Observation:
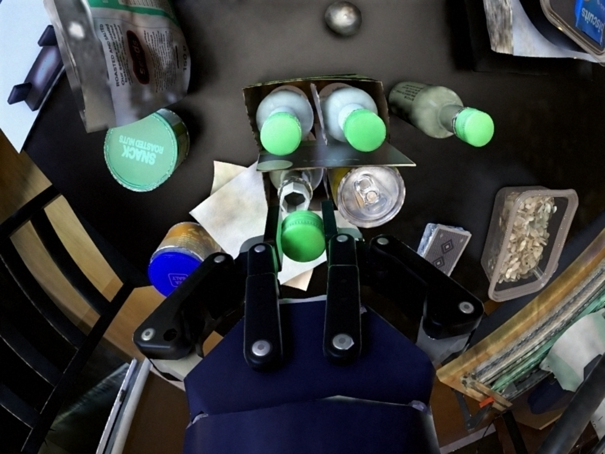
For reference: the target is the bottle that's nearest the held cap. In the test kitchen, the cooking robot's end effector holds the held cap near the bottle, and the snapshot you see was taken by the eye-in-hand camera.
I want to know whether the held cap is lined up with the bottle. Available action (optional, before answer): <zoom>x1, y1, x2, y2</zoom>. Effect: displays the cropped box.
<zoom>250, 160, 360, 270</zoom>
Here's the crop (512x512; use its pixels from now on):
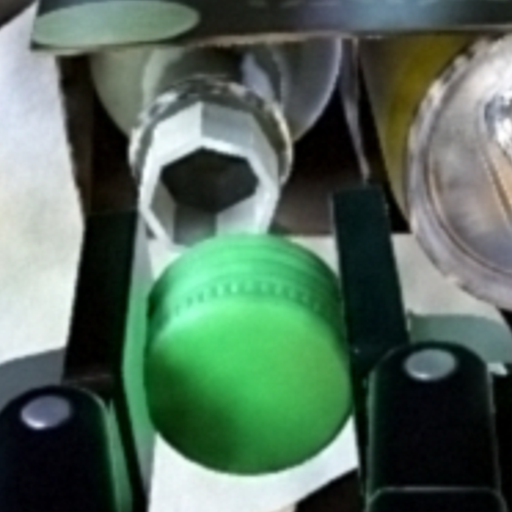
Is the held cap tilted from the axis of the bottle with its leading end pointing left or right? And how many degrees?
0°
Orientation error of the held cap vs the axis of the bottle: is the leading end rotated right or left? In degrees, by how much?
0°
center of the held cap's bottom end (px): [247, 318]
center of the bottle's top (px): [208, 199]
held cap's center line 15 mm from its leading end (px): [249, 384]
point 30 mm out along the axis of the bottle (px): [205, 299]
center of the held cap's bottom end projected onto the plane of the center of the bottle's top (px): [245, 199]
